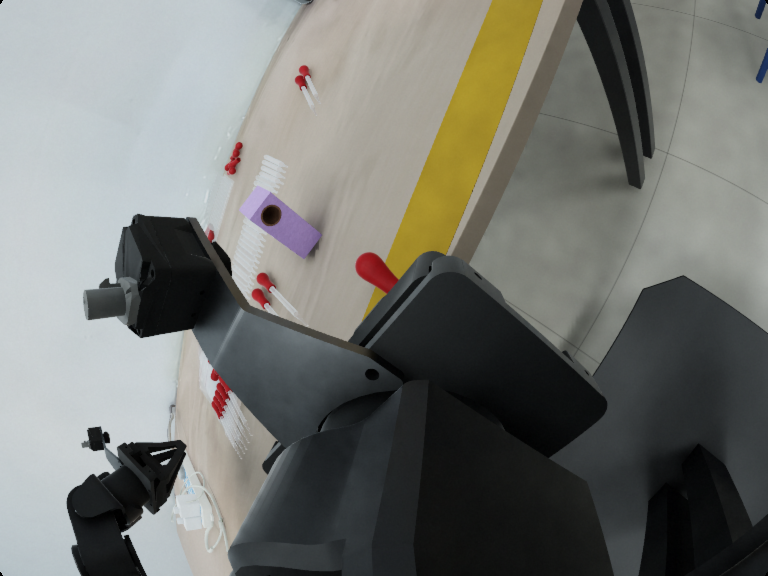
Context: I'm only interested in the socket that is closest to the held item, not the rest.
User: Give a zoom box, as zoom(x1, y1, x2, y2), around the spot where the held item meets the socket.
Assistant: zoom(250, 140, 420, 310)
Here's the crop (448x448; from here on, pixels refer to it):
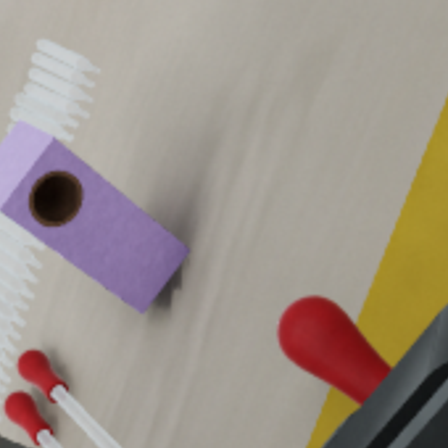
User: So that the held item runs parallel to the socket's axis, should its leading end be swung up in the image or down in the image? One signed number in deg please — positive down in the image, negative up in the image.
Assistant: 31
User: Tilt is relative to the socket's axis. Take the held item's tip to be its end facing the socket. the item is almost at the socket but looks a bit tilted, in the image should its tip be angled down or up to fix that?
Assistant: its tip should be angled down.
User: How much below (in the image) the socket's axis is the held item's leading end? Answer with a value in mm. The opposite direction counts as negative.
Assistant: -6.1
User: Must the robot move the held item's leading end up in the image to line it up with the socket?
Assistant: No
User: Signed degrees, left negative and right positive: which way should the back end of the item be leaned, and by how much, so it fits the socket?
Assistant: -20°
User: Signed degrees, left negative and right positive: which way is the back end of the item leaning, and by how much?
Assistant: +20°
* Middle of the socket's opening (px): (56, 198)
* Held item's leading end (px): (286, 308)
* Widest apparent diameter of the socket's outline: 49 px
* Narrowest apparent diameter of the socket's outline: 44 px
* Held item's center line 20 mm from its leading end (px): (357, 370)
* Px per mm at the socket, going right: 2.9
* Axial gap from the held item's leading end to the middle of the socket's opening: 128.0 mm
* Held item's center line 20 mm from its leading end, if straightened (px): (343, 344)
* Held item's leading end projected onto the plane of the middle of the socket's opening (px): (71, 177)
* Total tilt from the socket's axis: 38 deg
